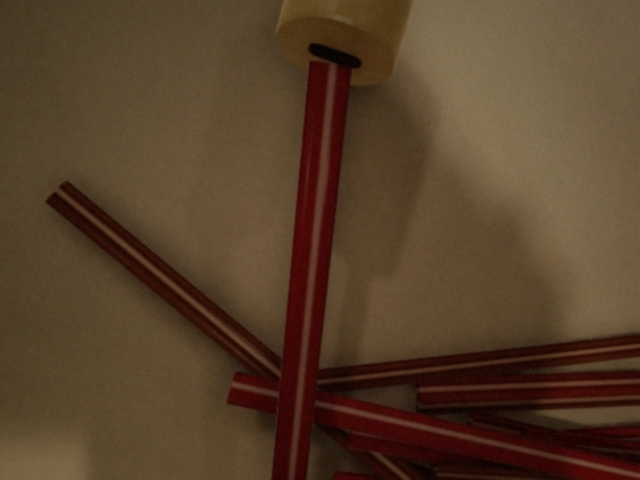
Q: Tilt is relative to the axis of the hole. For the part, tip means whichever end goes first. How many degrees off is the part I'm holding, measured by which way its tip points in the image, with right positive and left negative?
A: -10°

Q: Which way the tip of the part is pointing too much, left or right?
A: It points too much to the left.

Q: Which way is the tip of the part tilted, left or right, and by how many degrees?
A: Left, 10 degrees

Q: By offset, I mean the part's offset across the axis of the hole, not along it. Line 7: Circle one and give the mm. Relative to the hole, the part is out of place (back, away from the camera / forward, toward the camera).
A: Forward, toward the camera, 3.6 mm

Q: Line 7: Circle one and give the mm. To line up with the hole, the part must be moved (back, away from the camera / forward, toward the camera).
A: Back, away from the camera, 3.6 mm

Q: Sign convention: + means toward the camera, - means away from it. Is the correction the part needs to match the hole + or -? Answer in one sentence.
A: The correction is -.

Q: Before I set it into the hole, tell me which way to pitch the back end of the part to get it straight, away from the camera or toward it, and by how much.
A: Toward the camera by 8°

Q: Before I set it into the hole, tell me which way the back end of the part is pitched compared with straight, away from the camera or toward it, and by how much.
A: Away from the camera by 8°

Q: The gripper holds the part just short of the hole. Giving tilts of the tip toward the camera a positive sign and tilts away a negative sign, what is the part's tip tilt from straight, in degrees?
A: +8°
